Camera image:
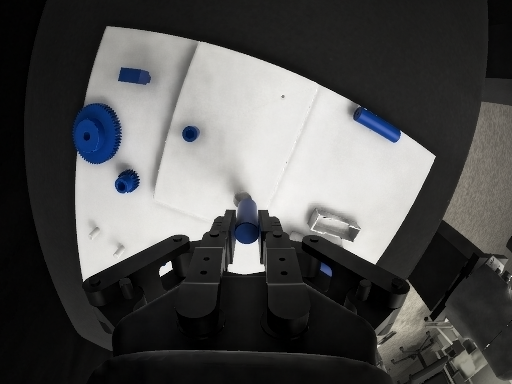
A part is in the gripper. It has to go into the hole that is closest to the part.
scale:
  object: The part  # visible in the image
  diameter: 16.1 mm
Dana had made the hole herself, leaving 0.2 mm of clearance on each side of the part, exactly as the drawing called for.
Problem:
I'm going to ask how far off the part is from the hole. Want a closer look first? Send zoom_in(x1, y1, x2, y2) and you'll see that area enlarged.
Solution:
zoom_in(200, 190, 300, 290)
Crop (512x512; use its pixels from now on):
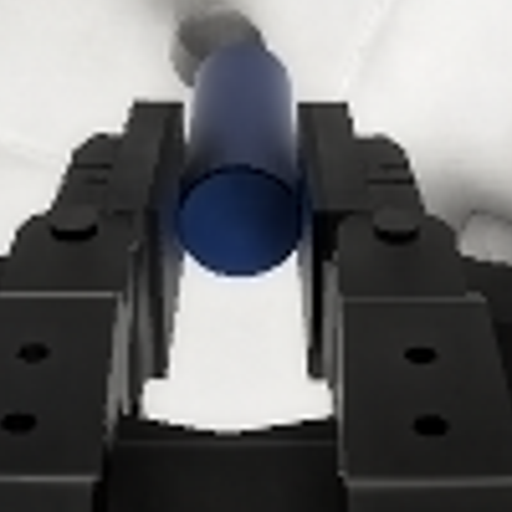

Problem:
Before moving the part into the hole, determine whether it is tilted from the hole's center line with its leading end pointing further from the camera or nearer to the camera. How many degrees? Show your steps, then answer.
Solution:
Leading end at [243, 88]
30 mm back along its center line: [241, 162]
If it were straight, that would be at [238, 177]
The difference has a component of 14.6 px nearer to the camera
At about 6.15 px/mm, that's 14.6 / 6.15 = 2.4 mm
Its tail end leans asin(2.4 / 30) = 5° that way, so its leading end points further from the camera
Final answer: Further, 5°

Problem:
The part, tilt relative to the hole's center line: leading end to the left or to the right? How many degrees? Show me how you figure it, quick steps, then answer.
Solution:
Leading end at [243, 88]
30 mm back along its center line: [241, 162]
If it were straight, that would be at [238, 177]
The difference has a component of 1.1 px to the right
At about 7.08 px/mm, that's 1.1 / 7.08 = 0.2 mm
Its tail end leans asin(0.2 / 30) = 0° that way
Final answer: 0°
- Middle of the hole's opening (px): [217, 52]
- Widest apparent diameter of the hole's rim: 96 px
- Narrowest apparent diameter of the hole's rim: 87 px
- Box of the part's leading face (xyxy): [194, 41, 291, 132]
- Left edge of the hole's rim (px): [168, 48]
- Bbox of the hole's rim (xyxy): [169, 8, 264, 95]
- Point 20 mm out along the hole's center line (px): [211, 102]
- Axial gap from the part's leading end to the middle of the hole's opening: 12.6 mm
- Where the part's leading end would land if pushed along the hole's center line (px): [244, 57]
